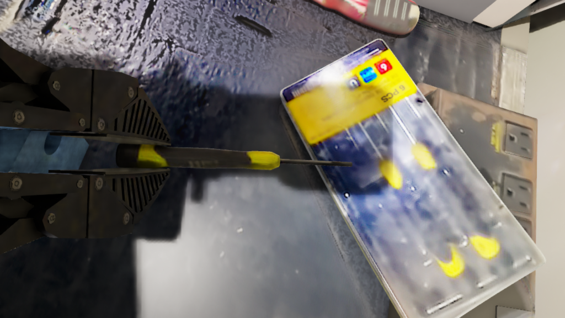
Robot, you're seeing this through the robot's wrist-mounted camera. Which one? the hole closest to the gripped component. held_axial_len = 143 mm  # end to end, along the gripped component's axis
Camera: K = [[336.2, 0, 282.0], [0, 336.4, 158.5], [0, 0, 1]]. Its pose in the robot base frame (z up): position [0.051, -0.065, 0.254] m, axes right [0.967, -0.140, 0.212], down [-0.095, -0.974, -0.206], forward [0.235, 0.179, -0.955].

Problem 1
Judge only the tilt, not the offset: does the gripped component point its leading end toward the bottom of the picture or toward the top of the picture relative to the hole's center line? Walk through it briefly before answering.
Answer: Leading end at (119, 155)
50 mm back along its center line: (206, 158)
If it were straight, that would be at (203, 175)
The difference has a component of 17.0 px toward the top of the picture
At about 1.64 px/mm, that's 17.0 / 1.64 = 10.4 mm
Its tail end leans asin(10.4 / 50) = 12° that way, so its leading end points toward the bottom of the picture
Answer: down

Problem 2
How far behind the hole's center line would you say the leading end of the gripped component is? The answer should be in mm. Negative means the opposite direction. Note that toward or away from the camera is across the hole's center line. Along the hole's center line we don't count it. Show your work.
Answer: Leading end at (119, 155), hole at (53, 140)
Gap along the axis ≈ 36.4 mm
Pushed straight in, it lands at (53, 139)
Its miss has a component of 0.2 px toward the viewer
Scale that way ≈ 0.88 px/mm
Offset = 0.2 / 0.88 = 0.2 mm
Answer: -0.2

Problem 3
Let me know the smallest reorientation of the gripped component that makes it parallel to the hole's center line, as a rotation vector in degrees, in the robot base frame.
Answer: [1, 3, -12]

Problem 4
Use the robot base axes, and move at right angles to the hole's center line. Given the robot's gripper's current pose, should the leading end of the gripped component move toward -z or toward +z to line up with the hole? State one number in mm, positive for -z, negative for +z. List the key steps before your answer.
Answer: Move toward the bottom of the picture ≈ 0.5 mm, along [-0.34, -0.93, -0.15]
Move away from the viewer ≈ 0.2 mm, along [0.05, 0.14, -0.99]
z: 0.5 × -0.15 + 0.2 × -0.99 = -0.3 mm
Answer: 0.3

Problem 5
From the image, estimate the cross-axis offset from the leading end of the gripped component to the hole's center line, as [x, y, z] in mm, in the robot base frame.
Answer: [-0.1, -0.4, -0.2]

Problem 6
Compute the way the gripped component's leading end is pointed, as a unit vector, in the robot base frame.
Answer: [-0.99, 0.15, -0.05]

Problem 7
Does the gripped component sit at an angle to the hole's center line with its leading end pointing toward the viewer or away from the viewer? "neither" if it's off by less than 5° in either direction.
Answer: neither
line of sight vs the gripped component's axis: 73°
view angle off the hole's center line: 65°
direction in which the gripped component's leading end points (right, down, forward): [-0.99, -0.04, -0.16]
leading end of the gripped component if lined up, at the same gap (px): (119, 156)
